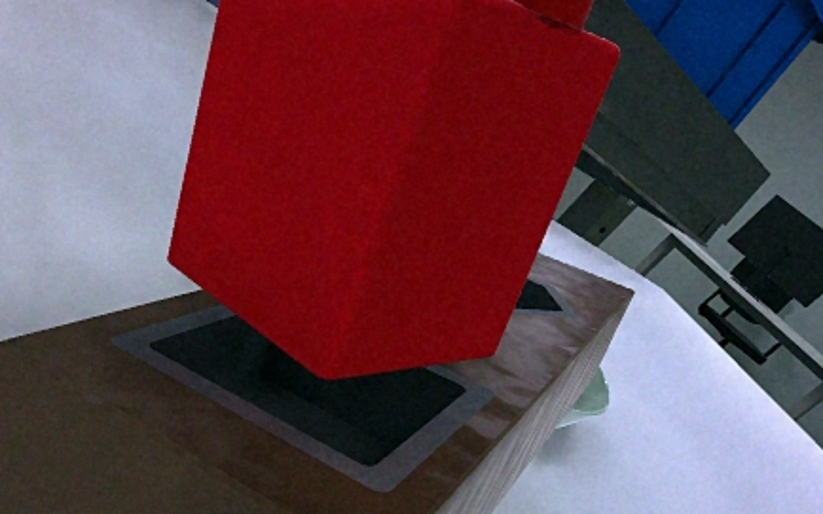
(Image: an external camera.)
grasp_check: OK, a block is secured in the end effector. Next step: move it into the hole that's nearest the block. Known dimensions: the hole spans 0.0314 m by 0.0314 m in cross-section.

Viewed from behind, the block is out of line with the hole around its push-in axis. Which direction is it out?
Clockwise
